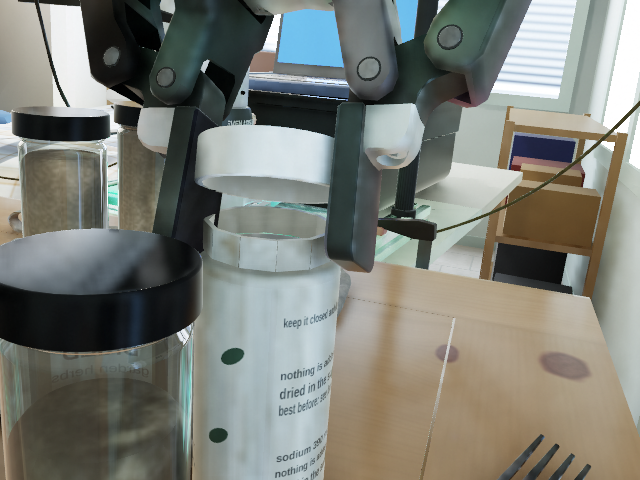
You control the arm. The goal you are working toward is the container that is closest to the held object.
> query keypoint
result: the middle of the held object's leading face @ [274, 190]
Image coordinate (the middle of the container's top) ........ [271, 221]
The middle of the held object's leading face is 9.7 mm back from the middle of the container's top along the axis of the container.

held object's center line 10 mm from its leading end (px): [277, 153]
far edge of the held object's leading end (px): [272, 201]
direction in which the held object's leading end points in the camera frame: [-0.08, 0.99, -0.09]
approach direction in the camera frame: [-0.08, 0.96, 0.28]
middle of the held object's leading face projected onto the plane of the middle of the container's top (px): [272, 226]
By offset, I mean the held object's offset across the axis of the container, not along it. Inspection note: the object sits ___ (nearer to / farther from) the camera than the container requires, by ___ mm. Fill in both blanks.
Nearer to, 4 mm
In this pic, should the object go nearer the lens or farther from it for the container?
Farther
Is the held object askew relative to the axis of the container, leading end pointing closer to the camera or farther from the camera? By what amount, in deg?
closer, 21°
